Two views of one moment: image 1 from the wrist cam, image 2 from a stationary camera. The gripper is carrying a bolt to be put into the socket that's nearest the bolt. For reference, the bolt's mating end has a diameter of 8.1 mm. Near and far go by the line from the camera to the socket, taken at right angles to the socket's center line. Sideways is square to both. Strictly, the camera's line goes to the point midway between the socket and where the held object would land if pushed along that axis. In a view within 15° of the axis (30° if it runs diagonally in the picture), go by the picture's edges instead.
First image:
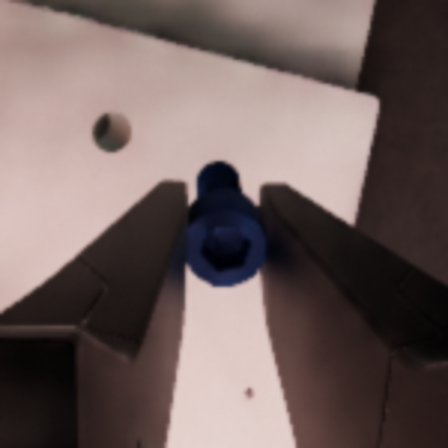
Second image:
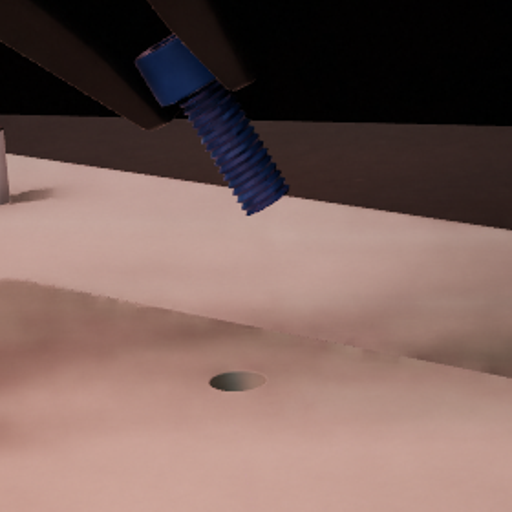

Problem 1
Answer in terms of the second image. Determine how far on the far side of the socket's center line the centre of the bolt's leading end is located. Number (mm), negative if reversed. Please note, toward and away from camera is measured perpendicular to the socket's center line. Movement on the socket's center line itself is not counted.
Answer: -8
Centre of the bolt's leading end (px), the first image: (218, 180)
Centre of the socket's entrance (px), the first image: (112, 132)
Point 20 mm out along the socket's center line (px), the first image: (148, 147)
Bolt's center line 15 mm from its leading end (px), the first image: (221, 212)
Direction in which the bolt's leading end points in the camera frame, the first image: [0.02, -0.18, 0.98]
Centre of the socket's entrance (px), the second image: (237, 380)
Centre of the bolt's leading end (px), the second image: (268, 201)
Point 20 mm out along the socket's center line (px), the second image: (230, 261)
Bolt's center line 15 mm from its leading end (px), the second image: (216, 116)
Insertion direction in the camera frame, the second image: [0.03, 0.95, 0.32]
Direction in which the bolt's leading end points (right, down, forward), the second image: [0.50, 0.83, 0.24]
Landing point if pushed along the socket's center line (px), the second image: (278, 397)
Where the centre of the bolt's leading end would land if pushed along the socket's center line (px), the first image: (149, 151)
